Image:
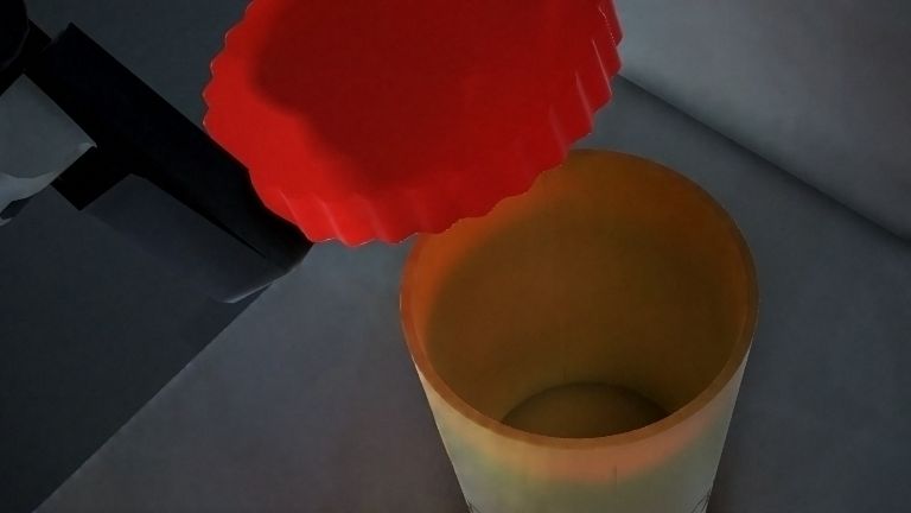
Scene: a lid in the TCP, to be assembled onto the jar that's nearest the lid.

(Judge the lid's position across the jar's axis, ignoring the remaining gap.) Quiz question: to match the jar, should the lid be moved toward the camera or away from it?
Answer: Toward it
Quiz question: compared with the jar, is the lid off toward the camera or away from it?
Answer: Away from it
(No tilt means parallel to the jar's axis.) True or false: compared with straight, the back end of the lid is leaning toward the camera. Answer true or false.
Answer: false
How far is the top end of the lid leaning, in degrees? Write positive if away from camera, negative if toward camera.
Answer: +9°
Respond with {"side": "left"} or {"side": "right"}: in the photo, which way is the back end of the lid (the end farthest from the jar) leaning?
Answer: {"side": "left"}
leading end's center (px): (420, 88)
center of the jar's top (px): (577, 289)
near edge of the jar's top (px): (599, 448)
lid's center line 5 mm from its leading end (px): (406, 57)
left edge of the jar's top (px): (398, 308)
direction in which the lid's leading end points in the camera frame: [0.31, 0.64, 0.70]
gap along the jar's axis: 24 mm
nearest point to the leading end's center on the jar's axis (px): (572, 176)
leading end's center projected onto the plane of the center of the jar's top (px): (438, 204)
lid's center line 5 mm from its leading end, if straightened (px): (415, 60)
